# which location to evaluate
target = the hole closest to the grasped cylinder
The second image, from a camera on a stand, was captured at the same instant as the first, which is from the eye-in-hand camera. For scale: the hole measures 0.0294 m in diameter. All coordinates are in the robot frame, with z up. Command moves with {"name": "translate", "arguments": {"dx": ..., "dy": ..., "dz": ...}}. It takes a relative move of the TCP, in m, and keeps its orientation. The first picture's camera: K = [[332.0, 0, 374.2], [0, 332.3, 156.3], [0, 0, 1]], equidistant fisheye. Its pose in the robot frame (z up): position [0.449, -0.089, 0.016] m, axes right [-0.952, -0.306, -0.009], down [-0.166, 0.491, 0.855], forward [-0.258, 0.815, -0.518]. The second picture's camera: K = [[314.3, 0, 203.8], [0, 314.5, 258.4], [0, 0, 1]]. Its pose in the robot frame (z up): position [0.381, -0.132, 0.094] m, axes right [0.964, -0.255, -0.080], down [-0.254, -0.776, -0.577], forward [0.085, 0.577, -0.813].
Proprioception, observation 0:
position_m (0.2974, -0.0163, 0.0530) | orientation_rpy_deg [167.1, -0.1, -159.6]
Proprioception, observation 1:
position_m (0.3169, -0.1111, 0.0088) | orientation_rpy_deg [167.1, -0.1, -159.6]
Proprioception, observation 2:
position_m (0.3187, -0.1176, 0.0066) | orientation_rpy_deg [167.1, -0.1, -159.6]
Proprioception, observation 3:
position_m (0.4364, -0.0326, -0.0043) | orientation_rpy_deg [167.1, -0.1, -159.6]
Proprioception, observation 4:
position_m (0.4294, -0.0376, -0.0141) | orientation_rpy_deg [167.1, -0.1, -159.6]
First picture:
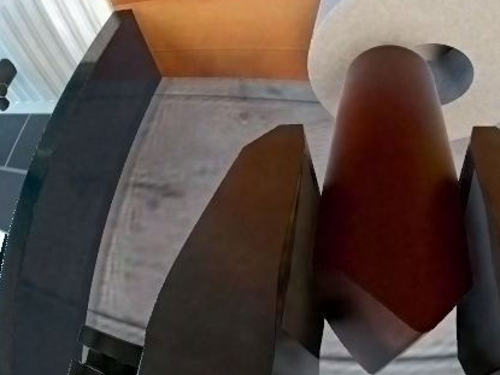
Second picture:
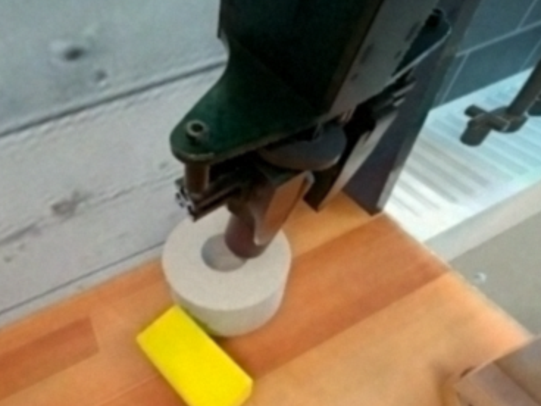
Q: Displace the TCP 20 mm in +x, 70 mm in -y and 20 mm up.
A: {"name": "translate", "arguments": {"dx": 0.0200, "dy": -0.0700, "dz": 0.0200}}
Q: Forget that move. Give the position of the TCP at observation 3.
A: (0.4364, -0.0326, -0.0043)
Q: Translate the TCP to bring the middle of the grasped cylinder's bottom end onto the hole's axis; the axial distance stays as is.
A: {"name": "translate", "arguments": {"dx": -0.0135, "dy": -0.0009, "dz": 0.0000}}
